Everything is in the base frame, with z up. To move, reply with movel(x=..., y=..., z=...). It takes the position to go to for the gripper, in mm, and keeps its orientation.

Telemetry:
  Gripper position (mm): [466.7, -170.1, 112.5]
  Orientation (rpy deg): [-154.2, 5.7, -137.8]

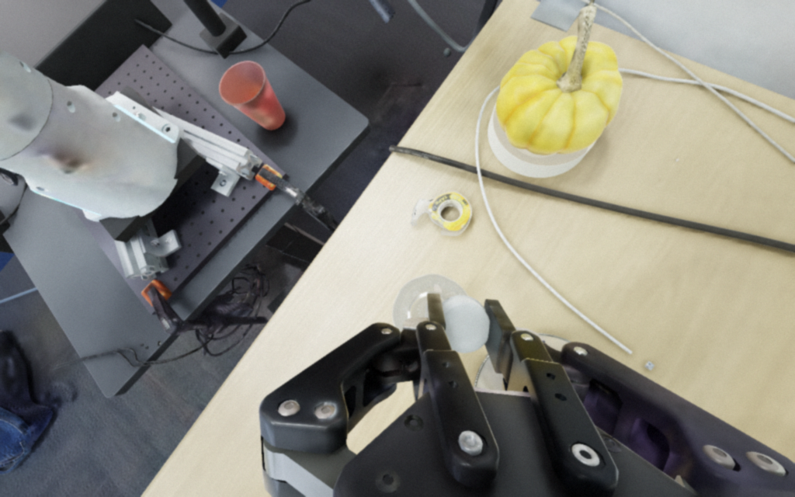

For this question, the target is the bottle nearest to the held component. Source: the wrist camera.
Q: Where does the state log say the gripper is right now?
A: [466.7, -170.1, 112.5]

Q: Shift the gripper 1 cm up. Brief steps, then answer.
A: Now at [466.7, -170.1, 112.5]
Move by [0.0, 0.0, 10.0]
x: 466.7 + 0.0 = 466.7
y: -170.1 + 0.0 = -170.1
z: 112.5 + 10.0 = 122.5
Answer: movel(x=466.7, y=-170.1, z=122.5)
